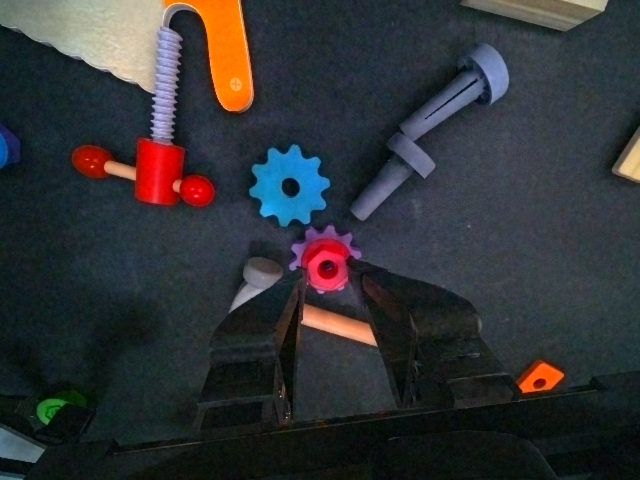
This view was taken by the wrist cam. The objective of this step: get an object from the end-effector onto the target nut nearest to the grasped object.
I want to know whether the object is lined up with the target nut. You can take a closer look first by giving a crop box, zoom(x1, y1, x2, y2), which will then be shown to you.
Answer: zoom(260, 210, 380, 330)
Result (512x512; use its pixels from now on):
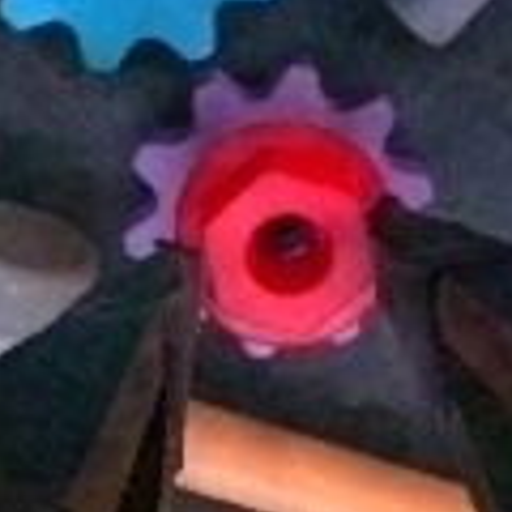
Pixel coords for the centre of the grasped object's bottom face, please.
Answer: (283,222)
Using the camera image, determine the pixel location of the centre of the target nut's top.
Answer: (288,252)
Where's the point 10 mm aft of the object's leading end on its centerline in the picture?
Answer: (287,247)
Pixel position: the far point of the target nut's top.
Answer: (304,348)
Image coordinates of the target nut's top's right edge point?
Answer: (395,233)
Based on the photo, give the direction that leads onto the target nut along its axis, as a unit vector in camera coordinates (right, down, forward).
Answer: [-0.04, -0.29, 0.96]
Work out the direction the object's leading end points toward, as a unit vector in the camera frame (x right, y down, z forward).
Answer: [-0.04, -0.29, 0.96]
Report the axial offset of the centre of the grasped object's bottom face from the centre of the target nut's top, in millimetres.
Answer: 0.1 mm
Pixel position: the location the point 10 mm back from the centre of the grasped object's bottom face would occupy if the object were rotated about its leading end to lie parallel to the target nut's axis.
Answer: (287,247)
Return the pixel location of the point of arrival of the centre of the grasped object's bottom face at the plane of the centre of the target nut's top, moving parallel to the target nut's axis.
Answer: (283,222)
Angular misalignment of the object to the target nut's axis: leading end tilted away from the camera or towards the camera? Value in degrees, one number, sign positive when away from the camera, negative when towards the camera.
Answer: 0.0
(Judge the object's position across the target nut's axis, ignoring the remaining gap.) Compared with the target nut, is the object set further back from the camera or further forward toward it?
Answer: Further forward
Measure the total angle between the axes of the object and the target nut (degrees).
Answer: 0.2°
